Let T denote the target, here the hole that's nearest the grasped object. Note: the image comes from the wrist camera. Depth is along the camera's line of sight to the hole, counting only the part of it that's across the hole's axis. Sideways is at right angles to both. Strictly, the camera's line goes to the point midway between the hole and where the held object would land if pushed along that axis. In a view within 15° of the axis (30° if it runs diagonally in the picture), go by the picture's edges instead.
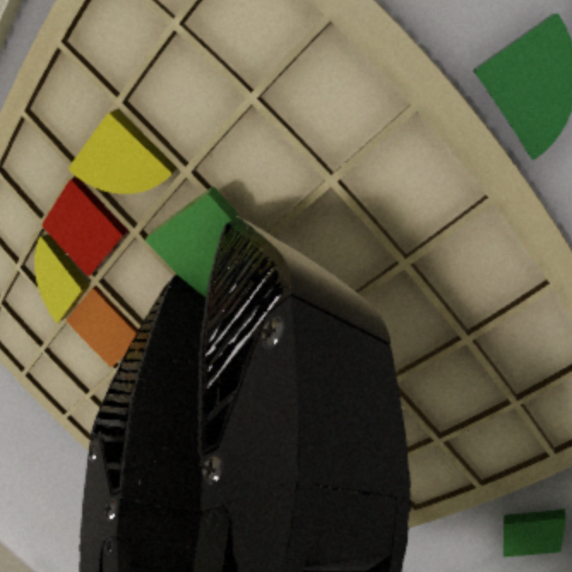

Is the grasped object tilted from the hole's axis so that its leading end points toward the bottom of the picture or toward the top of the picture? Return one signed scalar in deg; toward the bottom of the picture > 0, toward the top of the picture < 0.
-11
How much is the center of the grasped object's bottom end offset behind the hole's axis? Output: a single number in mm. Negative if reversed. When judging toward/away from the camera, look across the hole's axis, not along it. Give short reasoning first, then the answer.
Leading end at (210, 243), hole at (192, 239)
Gap along the axis ≈ 5.7 mm
Pushed straight in, it lands at (218, 235)
Its miss has a component of 22.2 px toward the viewer
Scale that way ≈ 2.71 px/mm
Offset = 22.2 / 2.71 = 8.2 mm
Answer: -8.2
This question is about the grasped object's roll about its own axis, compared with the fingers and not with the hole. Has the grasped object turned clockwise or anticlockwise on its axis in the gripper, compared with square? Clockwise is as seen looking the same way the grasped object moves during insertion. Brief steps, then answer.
Across its leading end, its midline runs from (180, 209) to (240, 275)
Square in the fingers, that would run from (175, 214) to (245, 271)
So it's rolled about 10° clockwise
Answer: clockwise
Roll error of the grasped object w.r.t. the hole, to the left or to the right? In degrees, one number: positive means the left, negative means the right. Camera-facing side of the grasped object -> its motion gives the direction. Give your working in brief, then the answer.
Across its leading end, its midline runs from (180, 209) to (240, 275)
Matched to the hole, that would run from (175, 213) to (245, 271)
So it's rolled about 10° to the right
Answer: -10
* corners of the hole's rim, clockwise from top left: (186, 176), (253, 246), (197, 295), (137, 232)
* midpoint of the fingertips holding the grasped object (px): (216, 251)
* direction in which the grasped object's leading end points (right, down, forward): [0.25, -0.59, 0.77]
